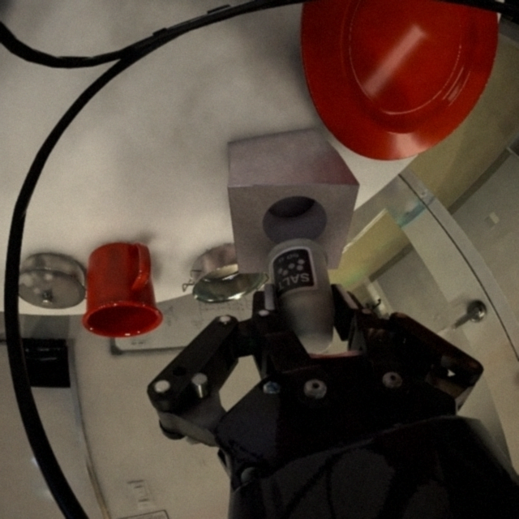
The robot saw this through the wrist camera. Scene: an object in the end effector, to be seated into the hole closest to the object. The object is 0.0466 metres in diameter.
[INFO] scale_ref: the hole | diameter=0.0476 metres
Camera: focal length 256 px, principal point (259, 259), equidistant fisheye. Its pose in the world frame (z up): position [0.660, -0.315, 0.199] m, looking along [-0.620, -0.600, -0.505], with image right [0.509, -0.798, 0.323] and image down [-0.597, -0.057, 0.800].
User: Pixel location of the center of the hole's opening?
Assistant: (295, 223)
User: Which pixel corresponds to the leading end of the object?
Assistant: (296, 261)
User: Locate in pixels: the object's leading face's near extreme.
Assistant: (292, 237)
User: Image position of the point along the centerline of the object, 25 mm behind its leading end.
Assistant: (300, 286)
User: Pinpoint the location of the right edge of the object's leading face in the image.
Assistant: (327, 256)
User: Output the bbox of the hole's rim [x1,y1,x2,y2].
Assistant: [262, 196, 326, 246]
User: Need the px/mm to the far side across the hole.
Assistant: 1.1
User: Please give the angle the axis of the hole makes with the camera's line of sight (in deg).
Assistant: 40
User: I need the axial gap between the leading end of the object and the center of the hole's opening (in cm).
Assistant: 1.69
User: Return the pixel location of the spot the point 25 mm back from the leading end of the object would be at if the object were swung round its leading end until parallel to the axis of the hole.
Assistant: (301, 288)
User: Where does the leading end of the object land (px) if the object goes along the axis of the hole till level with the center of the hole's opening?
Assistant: (294, 246)
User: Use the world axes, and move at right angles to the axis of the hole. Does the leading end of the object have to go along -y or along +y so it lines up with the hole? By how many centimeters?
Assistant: 1.20 cm +y
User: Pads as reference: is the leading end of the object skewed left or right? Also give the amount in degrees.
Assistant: 0°
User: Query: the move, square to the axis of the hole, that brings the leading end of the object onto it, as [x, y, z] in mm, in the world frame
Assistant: [19.2, 12.0, -4.4]
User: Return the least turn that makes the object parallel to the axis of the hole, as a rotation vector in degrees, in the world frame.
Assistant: [4, -3, 1]
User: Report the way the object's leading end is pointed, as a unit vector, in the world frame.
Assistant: [-0.06, -0.40, -0.91]
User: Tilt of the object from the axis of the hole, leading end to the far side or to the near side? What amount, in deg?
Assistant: 5° to the far side
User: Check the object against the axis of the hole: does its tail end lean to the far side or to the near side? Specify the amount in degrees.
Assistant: 5° to the near side
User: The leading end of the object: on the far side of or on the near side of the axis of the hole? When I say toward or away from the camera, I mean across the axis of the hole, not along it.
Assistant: Far side
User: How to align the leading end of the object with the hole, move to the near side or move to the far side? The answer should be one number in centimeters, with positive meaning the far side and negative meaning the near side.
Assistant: -2.27
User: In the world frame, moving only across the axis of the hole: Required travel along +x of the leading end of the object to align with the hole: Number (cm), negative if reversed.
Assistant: +1.92
